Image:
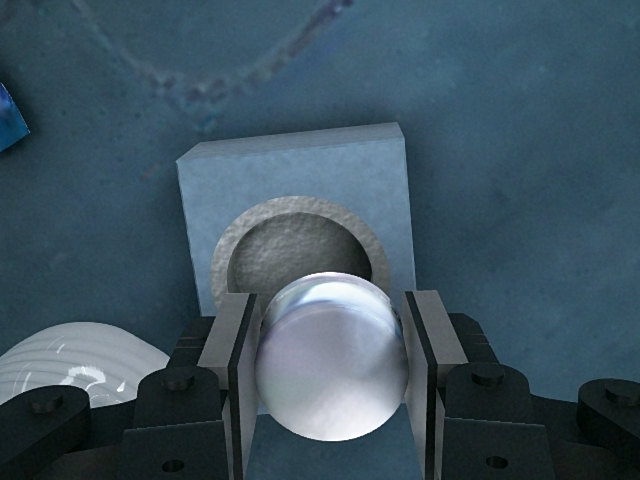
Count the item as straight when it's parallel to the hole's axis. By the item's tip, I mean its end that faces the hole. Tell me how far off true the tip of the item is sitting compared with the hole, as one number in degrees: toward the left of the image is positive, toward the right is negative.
2°
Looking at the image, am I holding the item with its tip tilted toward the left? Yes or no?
Yes
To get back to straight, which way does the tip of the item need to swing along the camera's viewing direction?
Away from the camera
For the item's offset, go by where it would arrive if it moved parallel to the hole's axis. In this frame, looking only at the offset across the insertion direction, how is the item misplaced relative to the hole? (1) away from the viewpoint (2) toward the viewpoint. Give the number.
1
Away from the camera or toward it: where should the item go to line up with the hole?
Toward it
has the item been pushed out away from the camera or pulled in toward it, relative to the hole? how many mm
pushed out away from the camera, 3 mm
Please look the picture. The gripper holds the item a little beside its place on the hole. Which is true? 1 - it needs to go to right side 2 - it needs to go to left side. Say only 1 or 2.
2
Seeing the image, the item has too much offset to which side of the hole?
The right
